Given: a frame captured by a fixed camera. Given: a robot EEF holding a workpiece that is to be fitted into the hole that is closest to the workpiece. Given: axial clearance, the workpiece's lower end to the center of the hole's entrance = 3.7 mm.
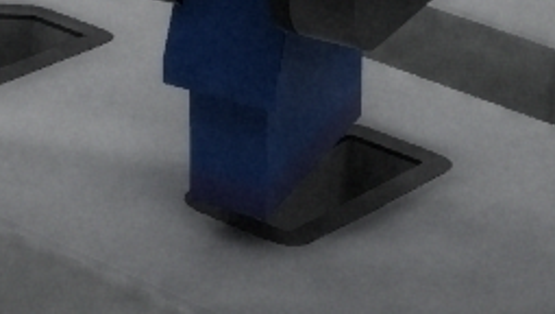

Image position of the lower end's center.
[277, 156]
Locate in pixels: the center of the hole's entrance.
[320, 180]
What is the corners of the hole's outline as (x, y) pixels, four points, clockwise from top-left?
[210, 200], [349, 132], [425, 162], [288, 233]
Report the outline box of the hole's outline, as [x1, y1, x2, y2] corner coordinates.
[210, 132, 425, 233]
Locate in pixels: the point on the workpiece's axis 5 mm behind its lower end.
[278, 99]
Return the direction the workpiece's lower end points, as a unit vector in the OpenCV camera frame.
[0.02, 0.94, 0.34]
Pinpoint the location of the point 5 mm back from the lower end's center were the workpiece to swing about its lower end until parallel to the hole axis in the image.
[283, 96]
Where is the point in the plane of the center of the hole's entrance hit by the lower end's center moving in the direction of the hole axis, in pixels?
[273, 199]
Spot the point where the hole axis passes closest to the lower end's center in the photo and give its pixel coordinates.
[325, 138]
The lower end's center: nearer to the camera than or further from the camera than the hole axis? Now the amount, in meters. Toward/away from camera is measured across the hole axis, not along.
nearer, 0.0046 m
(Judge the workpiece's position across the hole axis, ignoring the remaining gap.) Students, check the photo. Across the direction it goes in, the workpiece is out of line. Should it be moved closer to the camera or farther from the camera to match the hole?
Farther
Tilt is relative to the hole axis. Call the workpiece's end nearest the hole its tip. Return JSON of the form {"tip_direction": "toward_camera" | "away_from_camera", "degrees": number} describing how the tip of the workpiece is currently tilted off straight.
{"tip_direction": "away_from_camera", "degrees": 6}
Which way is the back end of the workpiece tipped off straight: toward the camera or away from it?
The back end is tipped toward the camera.
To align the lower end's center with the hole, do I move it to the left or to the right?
right
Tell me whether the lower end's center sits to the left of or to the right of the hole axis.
left
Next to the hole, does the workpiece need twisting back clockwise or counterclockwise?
clockwise
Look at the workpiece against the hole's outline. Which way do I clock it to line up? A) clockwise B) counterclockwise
A
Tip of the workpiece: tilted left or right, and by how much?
Right by 4°
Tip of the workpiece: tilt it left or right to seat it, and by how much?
Left by 4°
